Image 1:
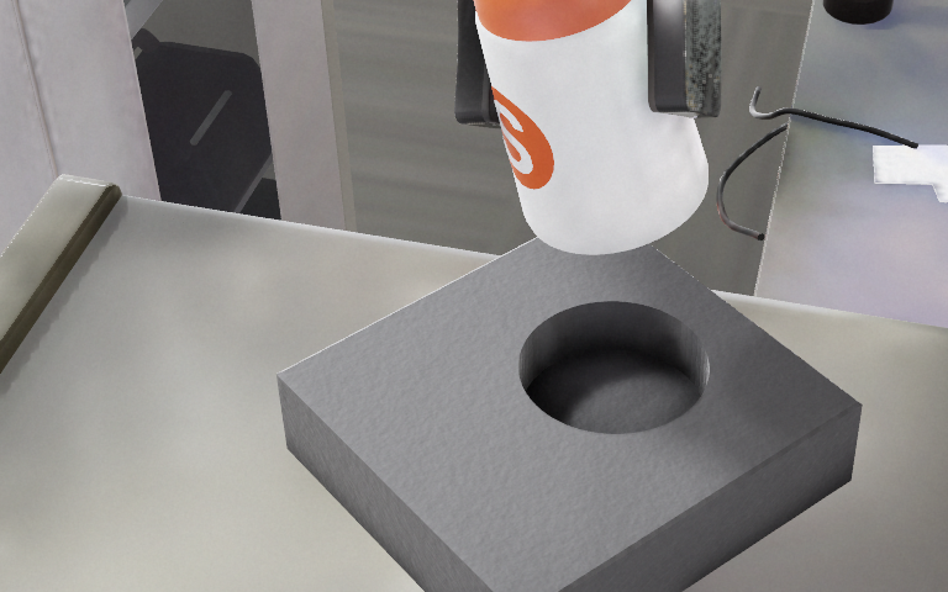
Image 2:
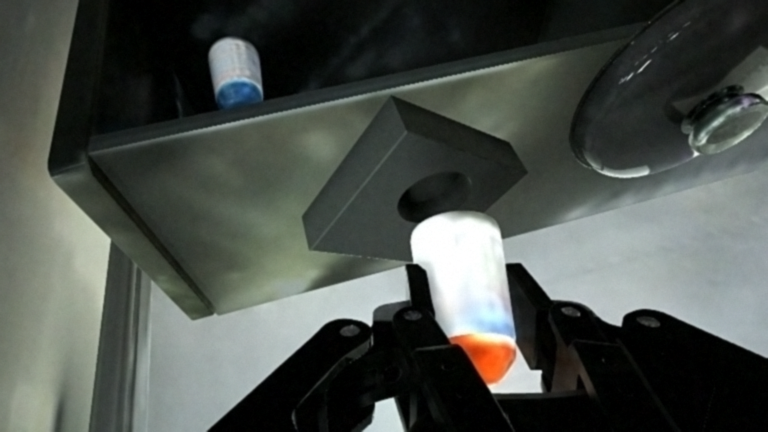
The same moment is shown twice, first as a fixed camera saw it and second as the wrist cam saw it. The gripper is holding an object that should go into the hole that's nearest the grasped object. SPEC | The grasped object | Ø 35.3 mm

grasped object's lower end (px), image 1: [617, 195]
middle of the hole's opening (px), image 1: [613, 365]
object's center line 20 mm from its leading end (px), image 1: [592, 109]
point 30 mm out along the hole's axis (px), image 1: [616, 245]
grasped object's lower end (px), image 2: [454, 233]
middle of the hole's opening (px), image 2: [434, 198]
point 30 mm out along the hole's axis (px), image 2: [458, 252]
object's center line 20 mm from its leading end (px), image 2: [461, 279]
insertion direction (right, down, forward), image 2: [-0.27, -0.78, 0.56]
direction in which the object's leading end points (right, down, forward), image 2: [-0.04, -0.84, 0.55]
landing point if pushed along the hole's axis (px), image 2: [430, 179]
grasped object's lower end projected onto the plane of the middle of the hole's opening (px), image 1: [614, 311]

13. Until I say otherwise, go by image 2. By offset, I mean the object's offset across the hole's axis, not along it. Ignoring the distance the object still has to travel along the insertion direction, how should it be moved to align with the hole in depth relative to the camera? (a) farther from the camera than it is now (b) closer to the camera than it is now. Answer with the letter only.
a

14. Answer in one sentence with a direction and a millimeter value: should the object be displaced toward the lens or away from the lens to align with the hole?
It should be displaced 15.1 mm away from the lens.

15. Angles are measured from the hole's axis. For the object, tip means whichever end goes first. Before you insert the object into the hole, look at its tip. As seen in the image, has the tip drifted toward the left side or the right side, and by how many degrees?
The right side, 13 degrees

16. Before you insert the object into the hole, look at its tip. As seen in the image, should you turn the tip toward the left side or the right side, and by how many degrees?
The left side, 13 degrees

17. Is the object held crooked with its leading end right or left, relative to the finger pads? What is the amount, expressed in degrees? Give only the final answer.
1° left
